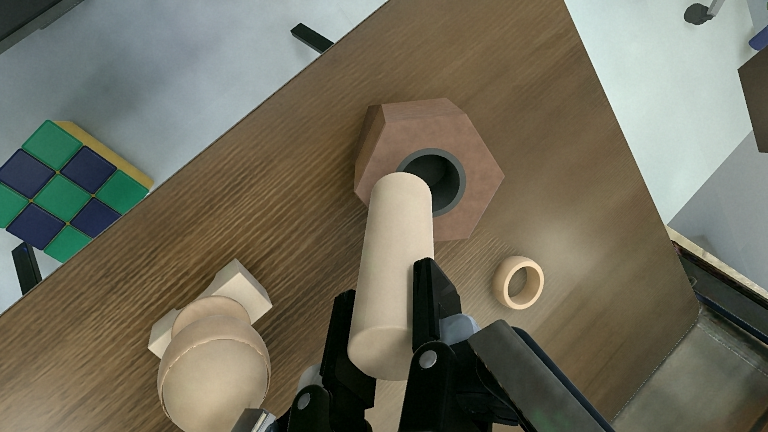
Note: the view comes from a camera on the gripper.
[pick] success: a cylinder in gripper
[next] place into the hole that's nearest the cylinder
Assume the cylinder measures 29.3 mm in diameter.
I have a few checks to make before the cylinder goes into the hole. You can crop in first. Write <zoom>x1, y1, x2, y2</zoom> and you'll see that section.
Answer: <zoom>260, 120, 540, 400</zoom>
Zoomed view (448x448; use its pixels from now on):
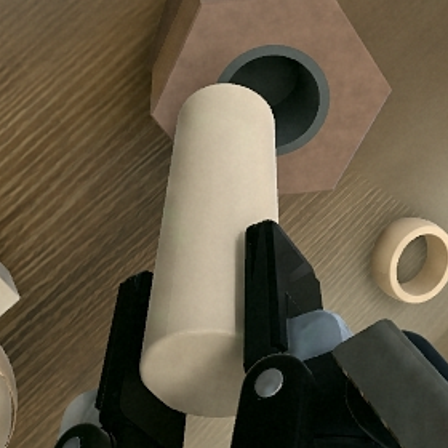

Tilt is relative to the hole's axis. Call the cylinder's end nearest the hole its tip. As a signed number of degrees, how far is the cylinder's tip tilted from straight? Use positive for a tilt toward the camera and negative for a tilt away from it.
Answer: +12°

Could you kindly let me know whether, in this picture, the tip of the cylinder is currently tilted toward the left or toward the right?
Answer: The tip is tilted toward the right.

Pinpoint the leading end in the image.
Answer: [225, 123]

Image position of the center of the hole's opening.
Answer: [271, 102]

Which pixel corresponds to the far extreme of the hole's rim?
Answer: [284, 145]

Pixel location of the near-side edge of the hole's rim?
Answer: [257, 57]

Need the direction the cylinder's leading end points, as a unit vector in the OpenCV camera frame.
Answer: [0.06, -0.60, 0.79]

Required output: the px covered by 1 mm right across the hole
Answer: 3.1

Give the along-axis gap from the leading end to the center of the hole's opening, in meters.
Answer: 0.015

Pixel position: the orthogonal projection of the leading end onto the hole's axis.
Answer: [278, 118]

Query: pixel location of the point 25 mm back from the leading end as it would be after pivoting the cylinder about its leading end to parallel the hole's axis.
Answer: [233, 155]
